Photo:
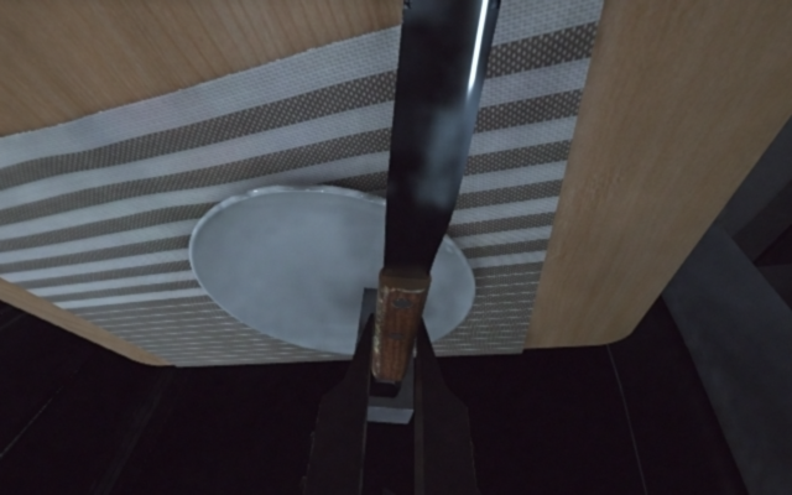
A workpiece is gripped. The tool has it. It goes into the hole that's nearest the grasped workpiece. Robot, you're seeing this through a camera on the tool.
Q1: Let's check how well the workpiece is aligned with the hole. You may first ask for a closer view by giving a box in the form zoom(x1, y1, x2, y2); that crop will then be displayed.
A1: zoom(310, 270, 450, 410)
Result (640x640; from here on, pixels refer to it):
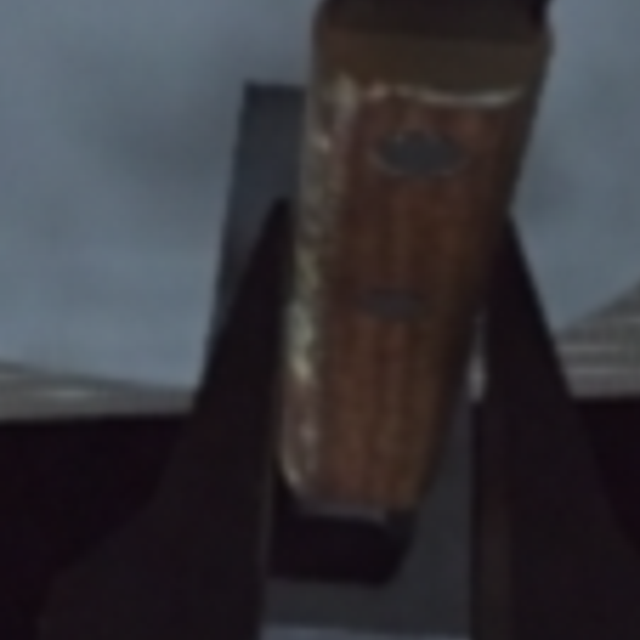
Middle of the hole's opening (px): [326, 513]
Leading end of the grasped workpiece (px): [360, 456]
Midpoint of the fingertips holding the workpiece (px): [398, 205]
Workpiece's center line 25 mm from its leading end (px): [372, 390]
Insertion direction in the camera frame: [-0.08, 0.68, 0.73]
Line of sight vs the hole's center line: 17.7 degrees
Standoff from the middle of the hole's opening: 23.3 mm
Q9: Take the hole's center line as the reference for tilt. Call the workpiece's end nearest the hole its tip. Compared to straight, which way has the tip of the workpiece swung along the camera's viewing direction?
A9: Away from the camera
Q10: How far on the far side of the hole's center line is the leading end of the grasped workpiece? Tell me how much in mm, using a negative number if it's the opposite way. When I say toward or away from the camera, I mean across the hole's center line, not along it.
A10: -0.3
